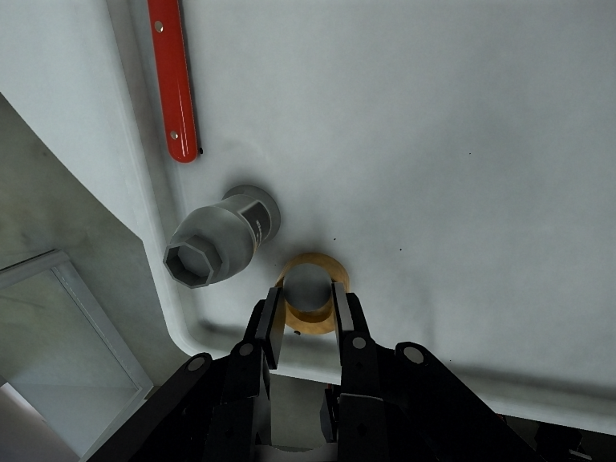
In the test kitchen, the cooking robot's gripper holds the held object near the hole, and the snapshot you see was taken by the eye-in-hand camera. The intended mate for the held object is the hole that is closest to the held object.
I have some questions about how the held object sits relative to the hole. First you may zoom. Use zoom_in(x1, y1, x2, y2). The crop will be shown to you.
zoom_in(210, 190, 380, 360)
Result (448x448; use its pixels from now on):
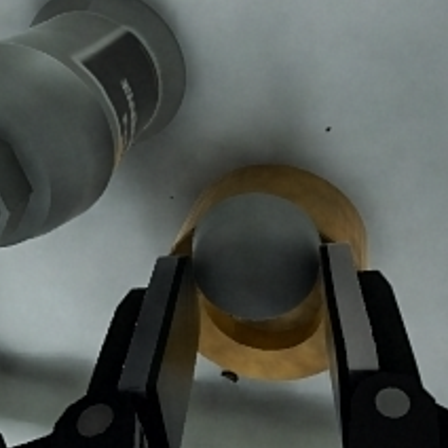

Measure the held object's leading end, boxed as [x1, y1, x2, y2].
[192, 192, 320, 298]

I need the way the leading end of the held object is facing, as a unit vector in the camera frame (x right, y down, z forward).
[0.03, -0.39, 0.92]

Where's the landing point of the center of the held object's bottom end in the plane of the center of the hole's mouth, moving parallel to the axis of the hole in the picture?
(259, 236)

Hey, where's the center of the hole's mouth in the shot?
(262, 303)

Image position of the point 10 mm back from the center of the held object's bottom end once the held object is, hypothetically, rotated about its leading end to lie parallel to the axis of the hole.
(248, 276)

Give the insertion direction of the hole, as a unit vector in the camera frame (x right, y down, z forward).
[0.17, -0.38, 0.91]

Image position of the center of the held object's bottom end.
(256, 248)

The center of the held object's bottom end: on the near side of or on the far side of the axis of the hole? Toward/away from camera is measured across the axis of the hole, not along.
near side

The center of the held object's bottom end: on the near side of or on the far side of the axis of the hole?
near side

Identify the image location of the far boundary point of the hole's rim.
(250, 347)

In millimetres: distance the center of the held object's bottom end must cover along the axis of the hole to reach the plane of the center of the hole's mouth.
5 mm
